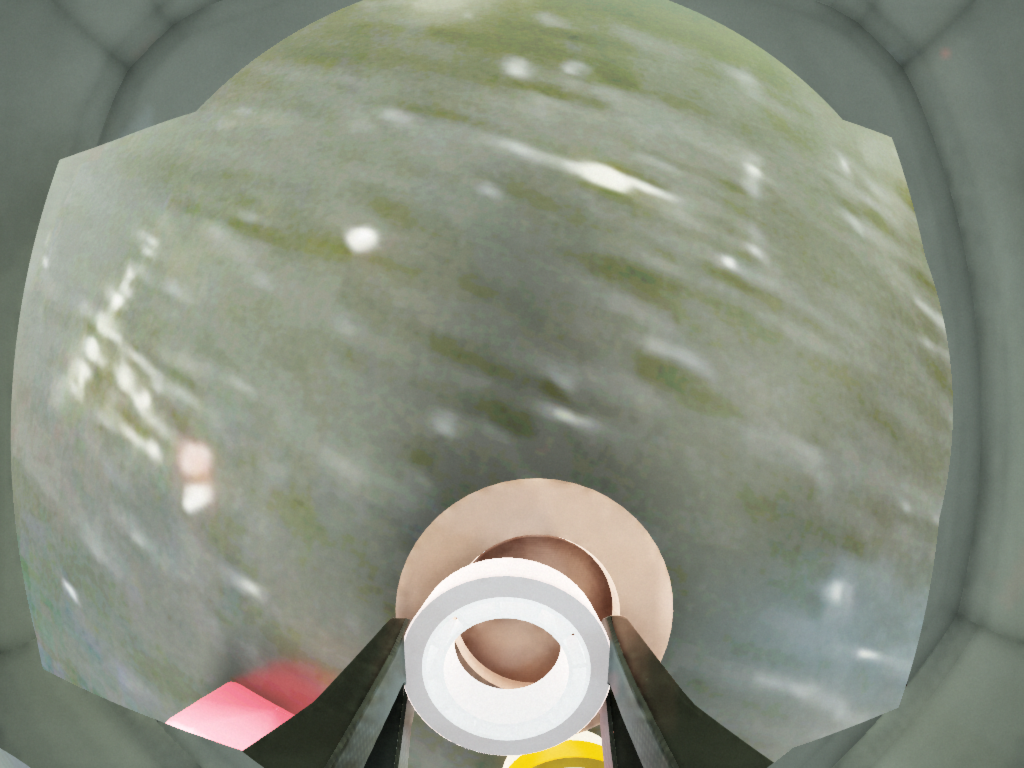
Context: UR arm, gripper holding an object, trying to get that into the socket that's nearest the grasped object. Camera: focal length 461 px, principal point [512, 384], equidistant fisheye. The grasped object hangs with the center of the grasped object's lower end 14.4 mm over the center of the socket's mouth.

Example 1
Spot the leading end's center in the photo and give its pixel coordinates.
[507, 644]

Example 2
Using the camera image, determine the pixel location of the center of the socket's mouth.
[535, 617]

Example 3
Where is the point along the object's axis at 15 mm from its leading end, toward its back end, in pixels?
[506, 669]

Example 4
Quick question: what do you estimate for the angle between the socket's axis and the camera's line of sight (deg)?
11 degrees

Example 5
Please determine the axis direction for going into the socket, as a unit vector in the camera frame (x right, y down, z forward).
[0.01, 0.30, 0.95]

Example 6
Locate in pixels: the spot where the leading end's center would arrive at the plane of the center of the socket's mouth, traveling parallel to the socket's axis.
[508, 631]

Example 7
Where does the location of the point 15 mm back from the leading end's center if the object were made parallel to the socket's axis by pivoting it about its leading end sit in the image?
[506, 661]

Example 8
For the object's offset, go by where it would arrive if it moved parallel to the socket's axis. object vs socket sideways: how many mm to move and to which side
7.2 mm, right

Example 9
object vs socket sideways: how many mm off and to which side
7.2 mm, left

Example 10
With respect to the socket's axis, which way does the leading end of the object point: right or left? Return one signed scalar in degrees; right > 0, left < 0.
0

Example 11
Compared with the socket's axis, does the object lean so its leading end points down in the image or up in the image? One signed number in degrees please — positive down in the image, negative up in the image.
-7

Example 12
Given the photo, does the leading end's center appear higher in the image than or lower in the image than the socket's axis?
Lower

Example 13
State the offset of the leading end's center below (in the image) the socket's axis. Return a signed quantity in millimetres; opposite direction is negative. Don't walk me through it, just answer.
4.0
